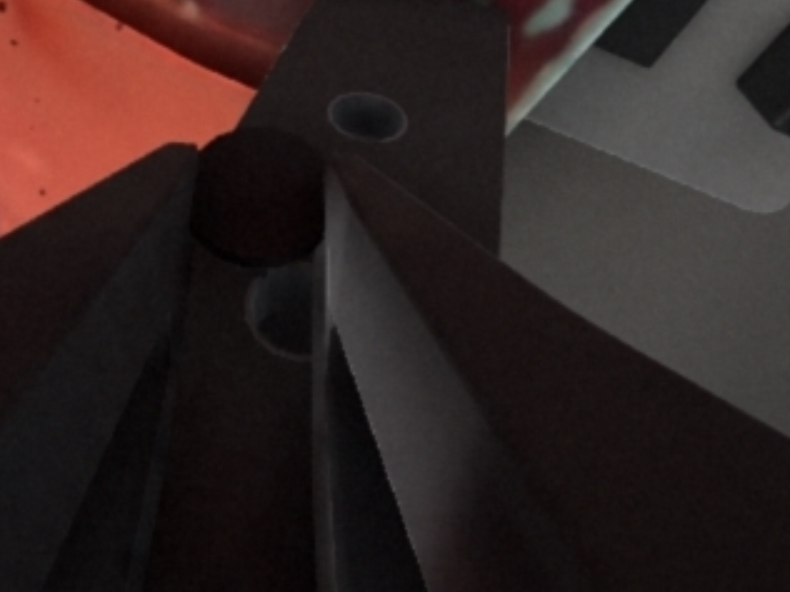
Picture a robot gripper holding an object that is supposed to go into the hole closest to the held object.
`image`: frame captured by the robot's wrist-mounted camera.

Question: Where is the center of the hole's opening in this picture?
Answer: [301, 307]
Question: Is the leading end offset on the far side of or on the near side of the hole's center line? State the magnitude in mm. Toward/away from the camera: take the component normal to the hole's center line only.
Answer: 1.8 mm to the near side
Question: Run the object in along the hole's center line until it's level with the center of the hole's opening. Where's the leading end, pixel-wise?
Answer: [248, 314]
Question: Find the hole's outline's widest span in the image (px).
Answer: 104
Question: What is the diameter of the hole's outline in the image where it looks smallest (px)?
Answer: 88
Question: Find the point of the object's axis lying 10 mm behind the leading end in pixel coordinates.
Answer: [258, 206]
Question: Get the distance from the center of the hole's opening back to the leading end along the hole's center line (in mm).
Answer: 8.3
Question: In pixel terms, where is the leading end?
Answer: [253, 261]
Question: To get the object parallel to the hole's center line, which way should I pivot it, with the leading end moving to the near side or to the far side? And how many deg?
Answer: 11.8° to the near side
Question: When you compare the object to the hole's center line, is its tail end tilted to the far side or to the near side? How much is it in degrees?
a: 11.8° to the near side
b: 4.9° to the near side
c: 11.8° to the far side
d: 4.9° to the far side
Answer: a
